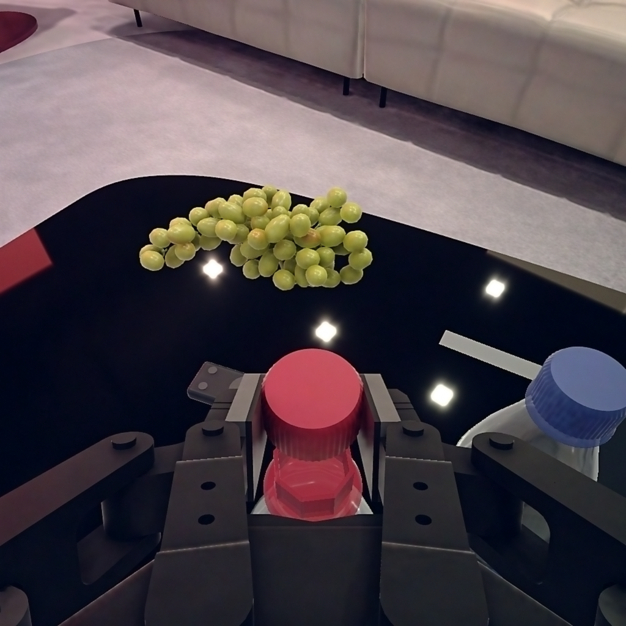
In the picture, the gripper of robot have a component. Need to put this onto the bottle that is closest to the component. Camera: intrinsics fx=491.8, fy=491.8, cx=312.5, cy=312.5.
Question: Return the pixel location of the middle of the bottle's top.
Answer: (313, 461)
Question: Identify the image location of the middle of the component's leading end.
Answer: (312, 415)
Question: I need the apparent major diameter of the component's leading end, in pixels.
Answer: 98
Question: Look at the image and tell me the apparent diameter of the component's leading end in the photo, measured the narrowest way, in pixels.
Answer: 86
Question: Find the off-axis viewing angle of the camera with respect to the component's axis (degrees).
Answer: 31
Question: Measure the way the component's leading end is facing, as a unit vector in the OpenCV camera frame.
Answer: [0.00, 0.67, 0.74]
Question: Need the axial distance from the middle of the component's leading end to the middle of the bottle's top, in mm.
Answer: 5.4
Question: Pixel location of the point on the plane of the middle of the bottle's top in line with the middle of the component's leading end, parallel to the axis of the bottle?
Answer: (312, 424)
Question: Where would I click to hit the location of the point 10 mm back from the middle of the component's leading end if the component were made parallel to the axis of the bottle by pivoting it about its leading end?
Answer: (312, 397)
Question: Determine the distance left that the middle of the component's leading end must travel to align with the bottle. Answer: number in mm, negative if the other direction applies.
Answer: -0.3
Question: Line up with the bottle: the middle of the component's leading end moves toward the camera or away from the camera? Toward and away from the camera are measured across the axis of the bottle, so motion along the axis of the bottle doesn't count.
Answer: toward
